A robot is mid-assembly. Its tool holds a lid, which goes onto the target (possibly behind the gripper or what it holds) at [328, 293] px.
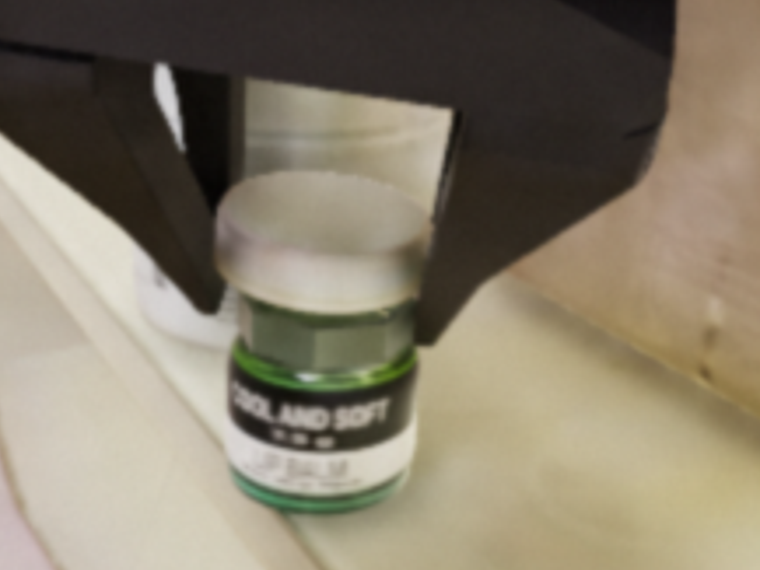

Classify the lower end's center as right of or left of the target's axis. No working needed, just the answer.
Left

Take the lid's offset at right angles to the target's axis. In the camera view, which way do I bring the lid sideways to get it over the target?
To the right

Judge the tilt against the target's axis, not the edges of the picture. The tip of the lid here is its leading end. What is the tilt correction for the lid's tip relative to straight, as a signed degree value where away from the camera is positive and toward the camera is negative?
-5°

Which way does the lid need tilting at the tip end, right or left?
Right

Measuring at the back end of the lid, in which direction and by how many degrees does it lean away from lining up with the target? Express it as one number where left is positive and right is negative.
-3°

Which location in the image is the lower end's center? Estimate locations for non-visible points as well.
(322, 264)

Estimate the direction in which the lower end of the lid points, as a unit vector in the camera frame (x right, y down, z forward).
[-0.14, 0.92, 0.37]

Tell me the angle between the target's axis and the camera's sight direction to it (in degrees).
67°

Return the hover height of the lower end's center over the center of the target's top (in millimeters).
4 mm

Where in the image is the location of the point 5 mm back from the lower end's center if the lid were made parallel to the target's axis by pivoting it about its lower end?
(323, 233)

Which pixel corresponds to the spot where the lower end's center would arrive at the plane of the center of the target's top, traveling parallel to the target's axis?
(320, 289)

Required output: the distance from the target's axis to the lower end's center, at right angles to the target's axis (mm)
2 mm
